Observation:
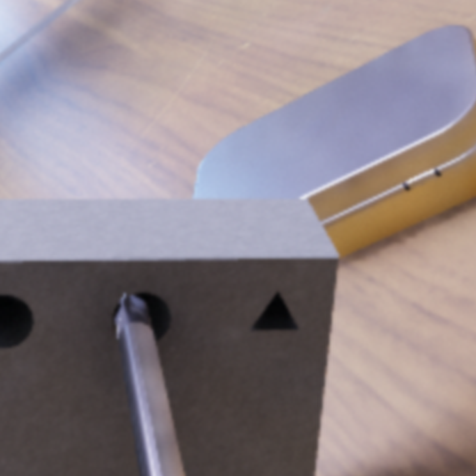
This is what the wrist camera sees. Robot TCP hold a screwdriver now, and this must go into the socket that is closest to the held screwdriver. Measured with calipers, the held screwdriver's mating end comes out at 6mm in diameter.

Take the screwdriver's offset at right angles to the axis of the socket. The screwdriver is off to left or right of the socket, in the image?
Left
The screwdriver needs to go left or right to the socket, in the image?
Right
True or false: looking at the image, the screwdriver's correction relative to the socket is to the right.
True
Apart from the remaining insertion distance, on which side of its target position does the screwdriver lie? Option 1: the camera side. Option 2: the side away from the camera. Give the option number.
1
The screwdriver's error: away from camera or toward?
Toward the camera.
